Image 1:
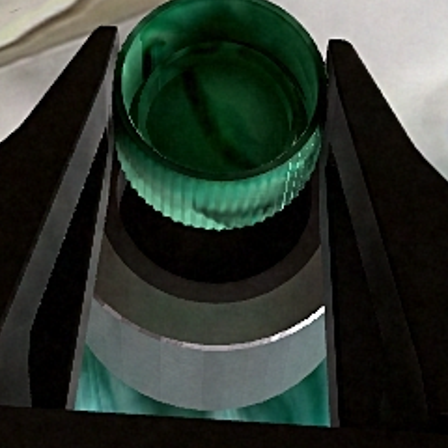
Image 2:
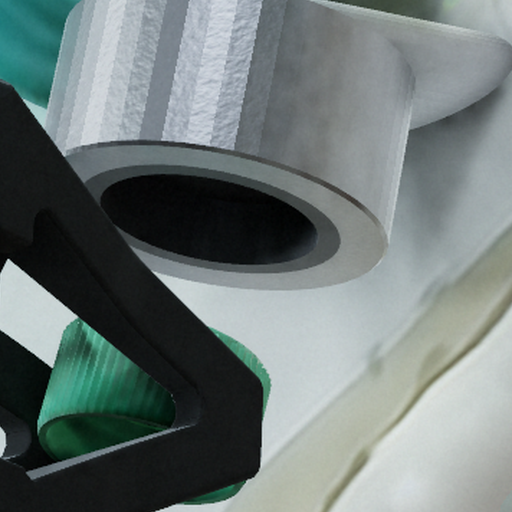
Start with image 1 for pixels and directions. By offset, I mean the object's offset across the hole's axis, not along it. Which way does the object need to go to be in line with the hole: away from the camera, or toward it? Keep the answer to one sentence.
It needs to go away from the camera.
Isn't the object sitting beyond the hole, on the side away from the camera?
No
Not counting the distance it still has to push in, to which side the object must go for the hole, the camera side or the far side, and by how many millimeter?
To the far side, 3 mm.
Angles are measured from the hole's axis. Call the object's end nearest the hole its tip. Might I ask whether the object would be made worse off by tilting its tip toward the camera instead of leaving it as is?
No
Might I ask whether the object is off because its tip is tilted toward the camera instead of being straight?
No
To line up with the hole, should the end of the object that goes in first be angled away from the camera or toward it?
toward
